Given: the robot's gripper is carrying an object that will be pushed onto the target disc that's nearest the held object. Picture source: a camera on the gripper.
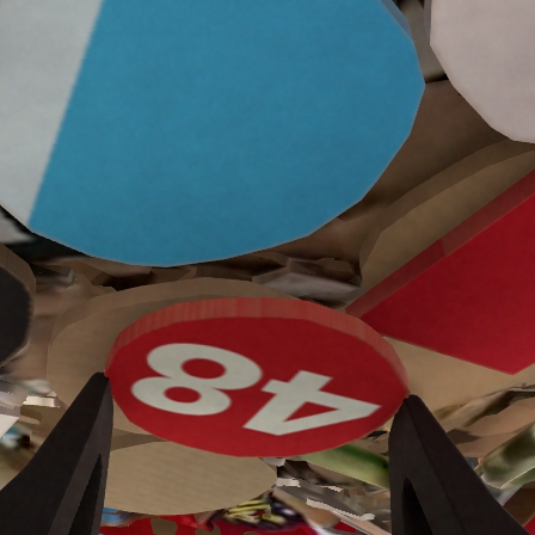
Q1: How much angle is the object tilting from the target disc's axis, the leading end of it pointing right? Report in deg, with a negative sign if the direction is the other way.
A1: 6

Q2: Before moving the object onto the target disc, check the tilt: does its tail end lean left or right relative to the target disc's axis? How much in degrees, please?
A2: left, 6°

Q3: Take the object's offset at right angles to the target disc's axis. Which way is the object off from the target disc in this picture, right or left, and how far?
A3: Right, 12.7 mm

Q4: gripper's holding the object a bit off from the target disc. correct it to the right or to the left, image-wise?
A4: to the left

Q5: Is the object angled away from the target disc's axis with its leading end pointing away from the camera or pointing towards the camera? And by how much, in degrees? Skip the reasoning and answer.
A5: away, 1°

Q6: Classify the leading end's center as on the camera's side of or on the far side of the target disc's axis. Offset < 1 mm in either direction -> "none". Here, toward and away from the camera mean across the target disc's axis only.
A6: camera's side

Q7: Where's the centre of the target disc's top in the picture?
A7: [189, 377]

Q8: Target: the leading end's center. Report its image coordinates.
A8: [254, 379]

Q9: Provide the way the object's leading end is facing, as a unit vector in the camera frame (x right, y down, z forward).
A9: [0.08, -0.81, 0.58]

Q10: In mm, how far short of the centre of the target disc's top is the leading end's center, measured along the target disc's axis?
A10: 5.9 mm

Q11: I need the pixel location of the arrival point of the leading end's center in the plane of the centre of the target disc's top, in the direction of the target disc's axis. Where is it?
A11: [252, 352]

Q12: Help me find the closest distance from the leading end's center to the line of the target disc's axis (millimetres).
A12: 15.4 mm
